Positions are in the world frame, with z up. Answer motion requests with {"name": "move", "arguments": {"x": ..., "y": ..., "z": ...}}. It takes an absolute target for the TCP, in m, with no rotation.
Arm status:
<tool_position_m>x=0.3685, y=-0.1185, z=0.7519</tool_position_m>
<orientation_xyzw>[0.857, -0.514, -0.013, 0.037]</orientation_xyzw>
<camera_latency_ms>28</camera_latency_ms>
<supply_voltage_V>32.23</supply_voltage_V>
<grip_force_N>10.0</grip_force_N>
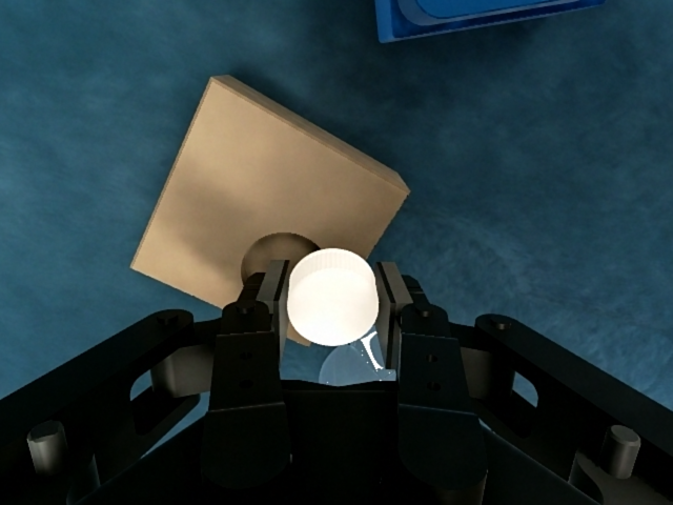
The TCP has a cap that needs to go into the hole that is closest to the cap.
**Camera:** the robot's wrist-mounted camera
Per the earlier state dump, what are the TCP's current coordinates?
x=0.3685, y=-0.1185, z=0.7519
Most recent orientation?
[0.857, -0.514, -0.013, 0.037]
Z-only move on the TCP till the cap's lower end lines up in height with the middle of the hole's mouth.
{"name": "move", "arguments": {"x": 0.3685, "y": -0.1185, "z": 0.7456}}
